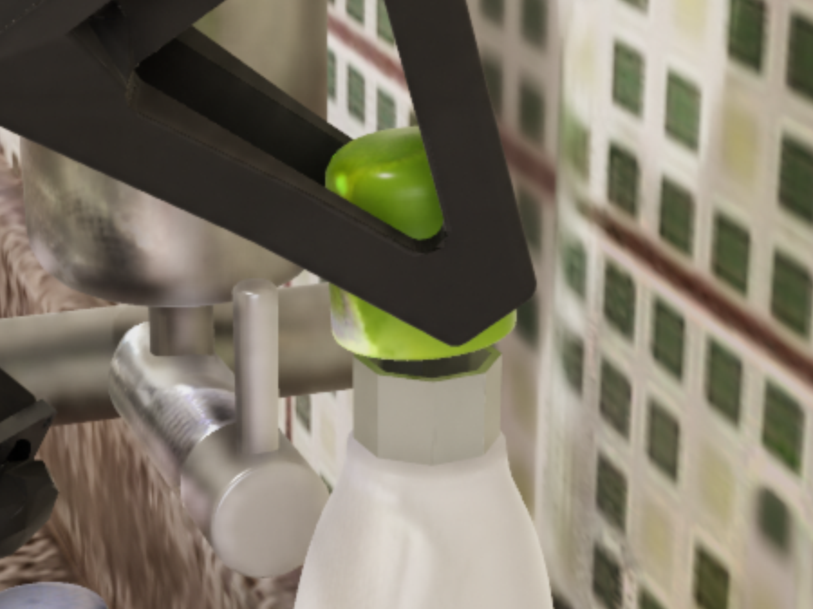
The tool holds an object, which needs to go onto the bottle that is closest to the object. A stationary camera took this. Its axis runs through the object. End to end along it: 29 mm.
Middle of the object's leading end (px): (424, 329)
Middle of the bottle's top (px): (427, 354)
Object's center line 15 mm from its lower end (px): (418, 229)
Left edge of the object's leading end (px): (332, 334)
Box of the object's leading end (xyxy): [332, 298, 516, 362]
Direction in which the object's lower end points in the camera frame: [0.06, 0.93, 0.36]
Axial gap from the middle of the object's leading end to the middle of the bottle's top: 0.003 m
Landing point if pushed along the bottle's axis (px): (424, 349)
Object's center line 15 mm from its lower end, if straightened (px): (425, 230)
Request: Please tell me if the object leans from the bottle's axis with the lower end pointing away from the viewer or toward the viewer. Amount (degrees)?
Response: 1° toward
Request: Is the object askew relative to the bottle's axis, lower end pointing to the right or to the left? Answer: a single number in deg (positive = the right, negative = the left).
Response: 4
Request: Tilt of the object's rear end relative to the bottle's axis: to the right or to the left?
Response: Left
